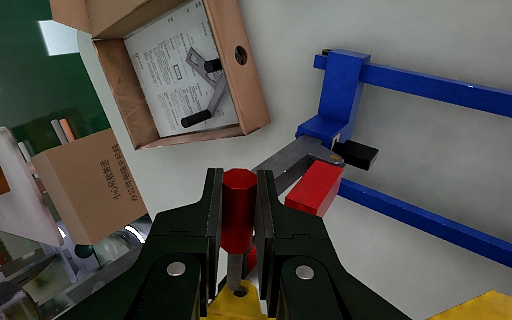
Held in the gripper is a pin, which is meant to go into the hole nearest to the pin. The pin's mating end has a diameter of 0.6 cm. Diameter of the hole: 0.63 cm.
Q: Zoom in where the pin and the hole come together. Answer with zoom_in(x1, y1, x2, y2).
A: zoom_in(170, 210, 280, 320)
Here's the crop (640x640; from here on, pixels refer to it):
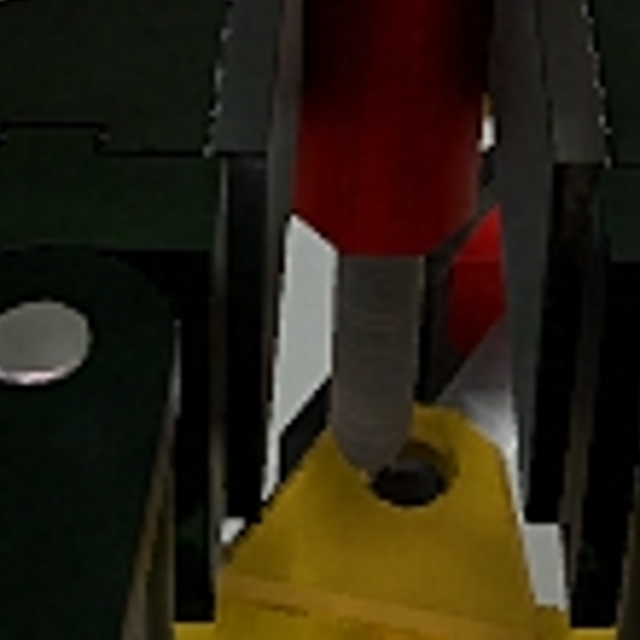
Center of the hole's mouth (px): (408, 468)
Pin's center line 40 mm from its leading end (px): (391, 25)
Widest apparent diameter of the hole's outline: 83 px
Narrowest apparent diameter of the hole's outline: 68 px
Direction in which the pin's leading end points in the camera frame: [-0.07, 0.85, 0.53]
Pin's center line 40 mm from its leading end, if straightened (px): (402, 5)
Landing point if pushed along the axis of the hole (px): (362, 547)
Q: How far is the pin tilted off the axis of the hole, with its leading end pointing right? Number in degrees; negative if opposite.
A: 1
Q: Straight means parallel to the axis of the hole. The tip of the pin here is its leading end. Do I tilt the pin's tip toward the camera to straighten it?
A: Yes.
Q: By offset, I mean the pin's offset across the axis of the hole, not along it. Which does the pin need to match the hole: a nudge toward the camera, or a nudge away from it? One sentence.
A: It needs a nudge away from the camera.
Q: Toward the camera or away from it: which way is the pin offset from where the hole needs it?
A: Toward
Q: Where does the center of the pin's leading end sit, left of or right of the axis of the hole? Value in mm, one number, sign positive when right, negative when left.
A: -3.1
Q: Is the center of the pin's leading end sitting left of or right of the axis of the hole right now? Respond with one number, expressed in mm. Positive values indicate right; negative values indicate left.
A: -3.1
